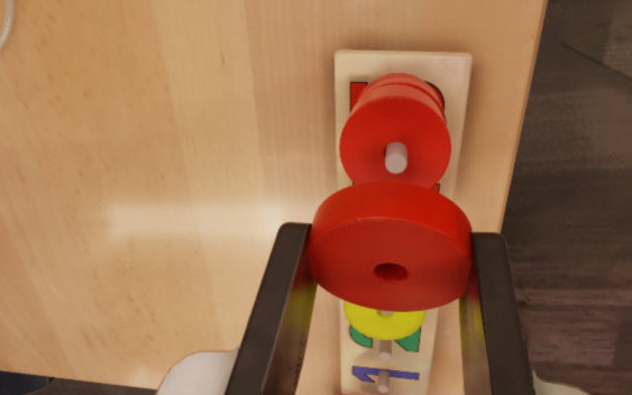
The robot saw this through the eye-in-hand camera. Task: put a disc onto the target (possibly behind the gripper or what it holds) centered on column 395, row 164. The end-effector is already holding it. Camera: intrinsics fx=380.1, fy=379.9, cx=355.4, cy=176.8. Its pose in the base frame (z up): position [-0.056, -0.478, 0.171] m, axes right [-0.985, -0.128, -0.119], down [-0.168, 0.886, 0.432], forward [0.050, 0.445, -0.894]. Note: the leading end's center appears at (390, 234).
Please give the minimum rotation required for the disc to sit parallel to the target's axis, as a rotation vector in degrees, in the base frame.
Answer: [19, 1, 0]
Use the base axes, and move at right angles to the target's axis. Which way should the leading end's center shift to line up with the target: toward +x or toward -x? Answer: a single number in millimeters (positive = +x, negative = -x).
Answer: 0.2
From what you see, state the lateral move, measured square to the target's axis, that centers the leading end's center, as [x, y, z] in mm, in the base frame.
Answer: [0.2, -4.0, 0.0]
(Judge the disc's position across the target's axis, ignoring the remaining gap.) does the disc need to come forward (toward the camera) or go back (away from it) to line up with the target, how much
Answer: forward, 4.0 mm
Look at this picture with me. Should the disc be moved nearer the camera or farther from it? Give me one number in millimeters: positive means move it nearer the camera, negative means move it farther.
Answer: +4.0 mm
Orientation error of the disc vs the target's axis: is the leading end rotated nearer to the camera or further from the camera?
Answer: nearer
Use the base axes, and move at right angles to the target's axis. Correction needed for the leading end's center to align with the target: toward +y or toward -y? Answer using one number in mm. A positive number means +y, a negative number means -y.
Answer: -4.0
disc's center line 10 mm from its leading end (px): (387, 272)
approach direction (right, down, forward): [0.12, -0.43, 0.89]
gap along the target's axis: 32.1 mm
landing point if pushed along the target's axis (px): (394, 176)
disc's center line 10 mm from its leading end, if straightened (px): (388, 261)
